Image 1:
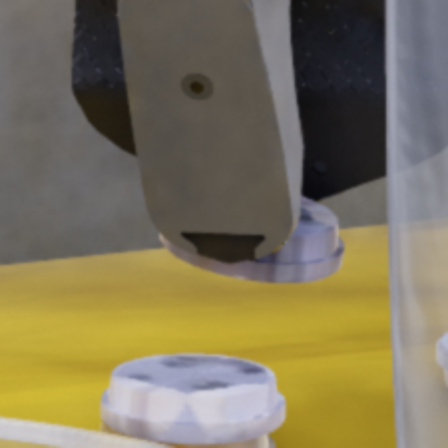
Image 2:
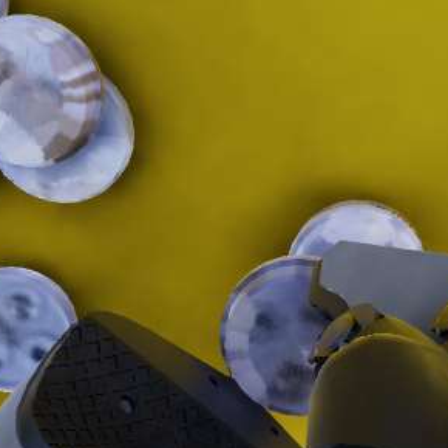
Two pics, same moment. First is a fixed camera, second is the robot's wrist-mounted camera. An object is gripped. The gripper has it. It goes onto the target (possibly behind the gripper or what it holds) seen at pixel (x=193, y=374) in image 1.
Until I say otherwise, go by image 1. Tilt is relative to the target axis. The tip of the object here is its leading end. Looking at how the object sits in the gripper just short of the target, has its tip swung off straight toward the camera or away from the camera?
Its tip has swung 4° away from the camera.
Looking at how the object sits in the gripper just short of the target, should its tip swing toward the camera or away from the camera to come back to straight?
Its tip should swing 4° toward the camera.
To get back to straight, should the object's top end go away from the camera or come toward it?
Away
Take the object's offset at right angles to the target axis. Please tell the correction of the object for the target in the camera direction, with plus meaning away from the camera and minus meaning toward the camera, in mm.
-5.8 mm
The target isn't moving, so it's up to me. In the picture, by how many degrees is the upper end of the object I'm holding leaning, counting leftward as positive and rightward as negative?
-8°
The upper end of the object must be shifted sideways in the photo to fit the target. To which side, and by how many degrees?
Left, 8°
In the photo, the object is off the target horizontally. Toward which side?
The right side
